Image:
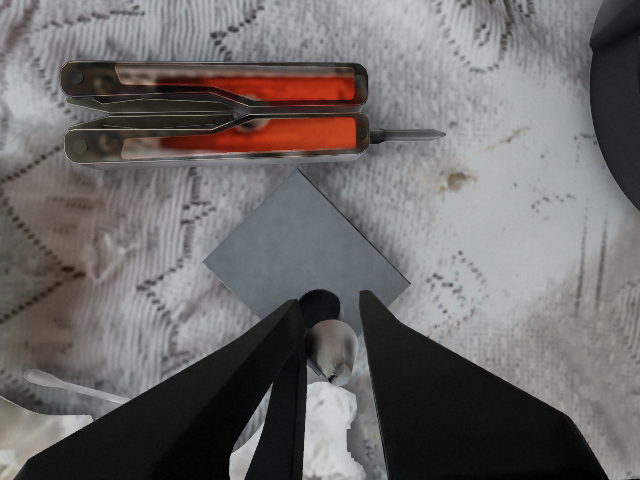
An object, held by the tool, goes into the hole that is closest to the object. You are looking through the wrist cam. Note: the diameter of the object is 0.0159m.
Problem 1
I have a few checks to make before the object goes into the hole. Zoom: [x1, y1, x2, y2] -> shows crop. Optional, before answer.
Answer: [260, 250, 420, 410]
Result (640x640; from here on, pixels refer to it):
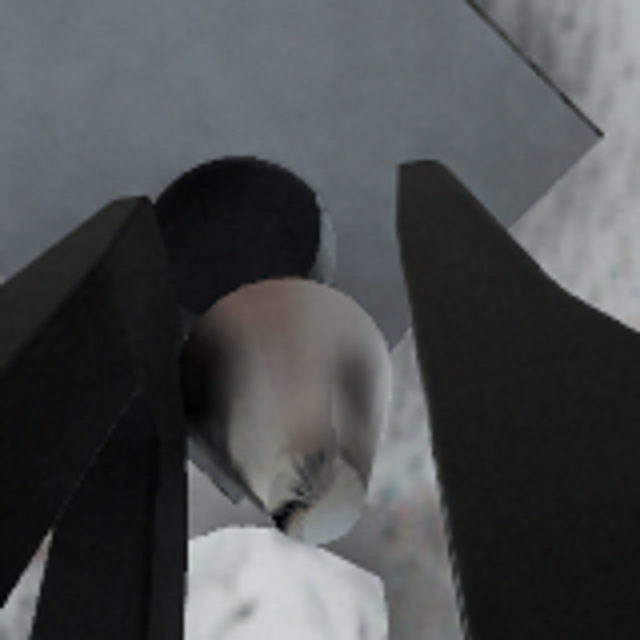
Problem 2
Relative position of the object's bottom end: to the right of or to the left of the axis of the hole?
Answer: right
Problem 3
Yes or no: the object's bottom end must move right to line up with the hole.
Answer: no
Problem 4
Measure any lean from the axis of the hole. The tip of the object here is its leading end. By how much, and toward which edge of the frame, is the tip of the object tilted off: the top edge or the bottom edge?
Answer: 6° toward the top edge
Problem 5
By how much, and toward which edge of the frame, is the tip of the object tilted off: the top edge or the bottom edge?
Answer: 6° toward the top edge
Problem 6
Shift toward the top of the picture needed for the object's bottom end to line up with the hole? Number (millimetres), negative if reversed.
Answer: 3.1
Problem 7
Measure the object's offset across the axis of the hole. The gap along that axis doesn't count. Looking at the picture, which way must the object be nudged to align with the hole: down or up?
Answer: Up
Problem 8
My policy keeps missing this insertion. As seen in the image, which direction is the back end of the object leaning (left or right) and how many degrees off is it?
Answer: Right, 2 degrees
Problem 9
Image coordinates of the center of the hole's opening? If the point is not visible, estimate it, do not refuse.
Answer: (237, 254)
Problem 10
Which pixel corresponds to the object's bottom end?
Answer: (283, 382)
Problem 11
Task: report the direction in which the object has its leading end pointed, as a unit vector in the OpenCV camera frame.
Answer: [-0.10, -0.15, 0.98]
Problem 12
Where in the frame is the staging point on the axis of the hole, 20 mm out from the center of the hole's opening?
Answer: (253, 311)
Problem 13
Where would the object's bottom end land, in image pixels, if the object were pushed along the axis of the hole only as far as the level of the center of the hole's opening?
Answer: (255, 289)
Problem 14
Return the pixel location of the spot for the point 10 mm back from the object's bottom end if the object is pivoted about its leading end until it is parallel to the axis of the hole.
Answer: (296, 426)
